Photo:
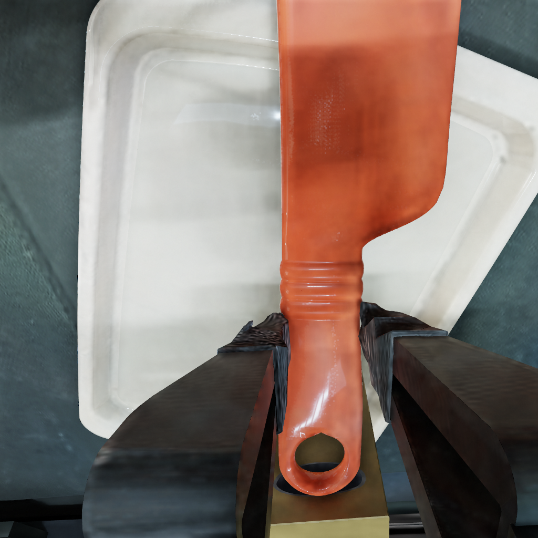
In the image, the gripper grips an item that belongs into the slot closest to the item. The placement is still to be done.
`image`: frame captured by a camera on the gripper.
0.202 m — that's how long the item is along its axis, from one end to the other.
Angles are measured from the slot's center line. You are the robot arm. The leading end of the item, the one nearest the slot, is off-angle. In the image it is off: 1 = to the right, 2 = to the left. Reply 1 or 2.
2
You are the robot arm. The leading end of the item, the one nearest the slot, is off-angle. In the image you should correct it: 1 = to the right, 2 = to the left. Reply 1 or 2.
1
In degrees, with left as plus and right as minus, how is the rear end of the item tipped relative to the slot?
-9°
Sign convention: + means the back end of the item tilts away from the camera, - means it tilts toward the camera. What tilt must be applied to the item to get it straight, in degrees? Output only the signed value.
-16
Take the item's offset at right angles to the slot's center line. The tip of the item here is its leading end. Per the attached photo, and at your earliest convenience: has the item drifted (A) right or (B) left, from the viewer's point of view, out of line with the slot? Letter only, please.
B
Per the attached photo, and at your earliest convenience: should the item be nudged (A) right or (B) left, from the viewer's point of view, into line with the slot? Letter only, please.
A
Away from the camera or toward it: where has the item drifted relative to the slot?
Toward it
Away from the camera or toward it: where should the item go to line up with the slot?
Away from it
